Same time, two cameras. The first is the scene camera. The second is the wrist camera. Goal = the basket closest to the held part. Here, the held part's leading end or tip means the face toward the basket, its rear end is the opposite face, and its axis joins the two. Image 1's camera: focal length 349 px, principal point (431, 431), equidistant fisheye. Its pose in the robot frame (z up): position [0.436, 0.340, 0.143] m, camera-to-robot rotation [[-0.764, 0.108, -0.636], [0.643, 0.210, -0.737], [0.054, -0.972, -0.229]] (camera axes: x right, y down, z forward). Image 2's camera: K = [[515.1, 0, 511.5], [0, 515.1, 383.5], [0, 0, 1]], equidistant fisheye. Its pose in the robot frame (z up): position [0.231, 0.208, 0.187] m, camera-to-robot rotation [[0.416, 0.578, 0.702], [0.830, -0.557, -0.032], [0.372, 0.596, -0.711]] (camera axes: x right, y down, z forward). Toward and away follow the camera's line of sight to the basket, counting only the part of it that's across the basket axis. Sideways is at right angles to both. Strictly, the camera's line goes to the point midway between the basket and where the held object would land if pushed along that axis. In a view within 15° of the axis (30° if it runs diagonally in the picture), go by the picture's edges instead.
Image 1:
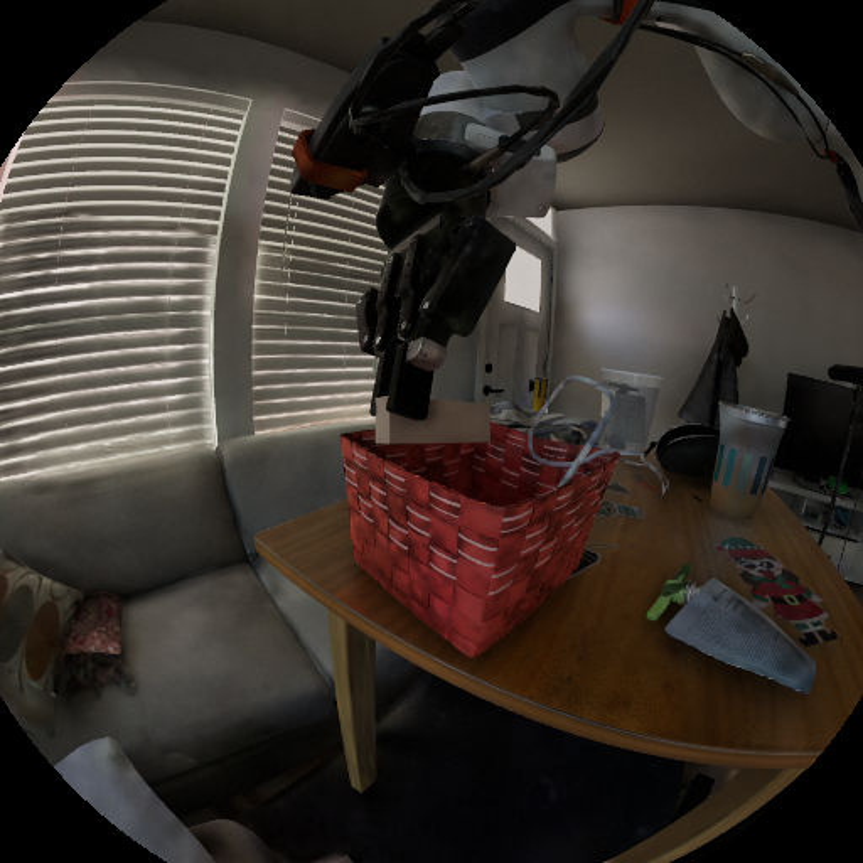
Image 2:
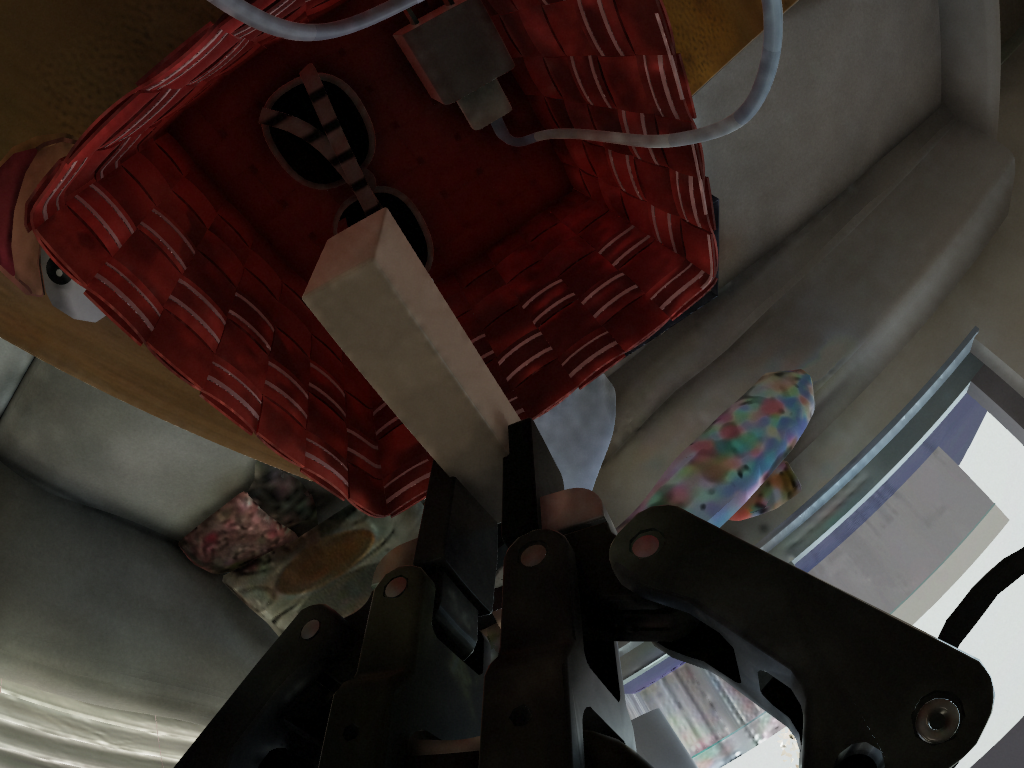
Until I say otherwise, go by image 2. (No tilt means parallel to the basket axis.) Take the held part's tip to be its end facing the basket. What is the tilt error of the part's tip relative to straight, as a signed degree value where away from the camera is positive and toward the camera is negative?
+5.8°
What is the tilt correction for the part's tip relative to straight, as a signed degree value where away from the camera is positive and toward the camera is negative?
-5.8°
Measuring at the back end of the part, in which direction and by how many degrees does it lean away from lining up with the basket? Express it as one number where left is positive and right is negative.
+13.7°
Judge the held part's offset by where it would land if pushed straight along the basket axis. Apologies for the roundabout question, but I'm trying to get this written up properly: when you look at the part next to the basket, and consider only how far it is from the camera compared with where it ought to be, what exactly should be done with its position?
Move it closer to the camera
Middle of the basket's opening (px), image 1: (482, 457)
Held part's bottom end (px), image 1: (437, 443)
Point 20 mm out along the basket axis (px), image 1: (485, 425)
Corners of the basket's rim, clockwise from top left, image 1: (339, 446), (476, 426), (618, 466), (497, 530)
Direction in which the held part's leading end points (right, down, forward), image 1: [0.00, 1.00, -0.02]
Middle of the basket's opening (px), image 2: (441, 229)
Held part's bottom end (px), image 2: (442, 351)
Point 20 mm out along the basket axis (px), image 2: (468, 265)
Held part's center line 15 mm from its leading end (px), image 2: (443, 393)
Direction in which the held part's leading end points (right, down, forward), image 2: [-0.12, -0.63, 0.76]
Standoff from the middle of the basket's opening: 8.3 mm
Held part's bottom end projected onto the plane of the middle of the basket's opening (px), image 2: (433, 333)
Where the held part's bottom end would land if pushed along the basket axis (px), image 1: (437, 456)
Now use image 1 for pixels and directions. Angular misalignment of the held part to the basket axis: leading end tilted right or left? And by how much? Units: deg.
4.7° right
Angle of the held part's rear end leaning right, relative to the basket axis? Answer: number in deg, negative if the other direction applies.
-4.7
